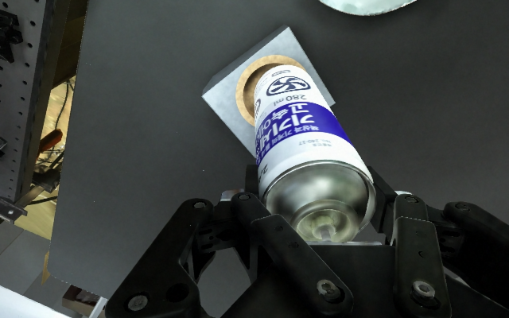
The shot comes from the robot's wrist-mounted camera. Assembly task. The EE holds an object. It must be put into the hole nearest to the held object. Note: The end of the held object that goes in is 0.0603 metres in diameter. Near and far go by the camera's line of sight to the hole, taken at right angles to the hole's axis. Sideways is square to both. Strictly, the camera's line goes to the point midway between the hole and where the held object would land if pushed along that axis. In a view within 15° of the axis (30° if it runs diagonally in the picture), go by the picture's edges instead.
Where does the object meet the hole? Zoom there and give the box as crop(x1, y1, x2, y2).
crop(190, 0, 440, 250)
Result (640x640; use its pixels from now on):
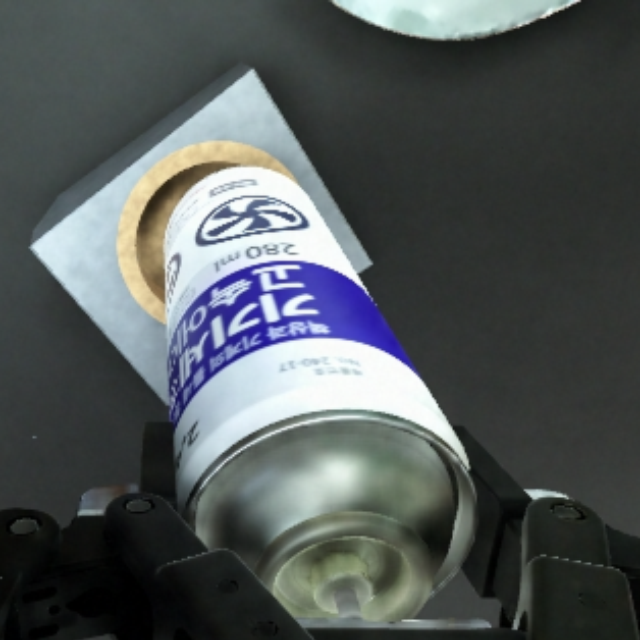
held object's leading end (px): (241, 242)
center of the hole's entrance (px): (215, 244)
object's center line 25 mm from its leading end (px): (248, 265)
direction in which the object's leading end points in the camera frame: [-0.01, -0.54, 0.84]
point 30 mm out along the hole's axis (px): (227, 268)
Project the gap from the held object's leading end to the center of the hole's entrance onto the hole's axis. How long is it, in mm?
Unclear at this size: probably 0 to 28 mm. A closer look would settle it.
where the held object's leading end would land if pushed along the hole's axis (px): (237, 235)
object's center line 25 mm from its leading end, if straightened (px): (253, 261)
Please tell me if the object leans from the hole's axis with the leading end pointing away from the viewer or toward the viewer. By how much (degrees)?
1° toward
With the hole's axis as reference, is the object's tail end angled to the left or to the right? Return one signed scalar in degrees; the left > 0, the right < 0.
5
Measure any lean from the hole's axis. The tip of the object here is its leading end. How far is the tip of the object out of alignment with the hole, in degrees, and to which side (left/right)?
5 degrees, right
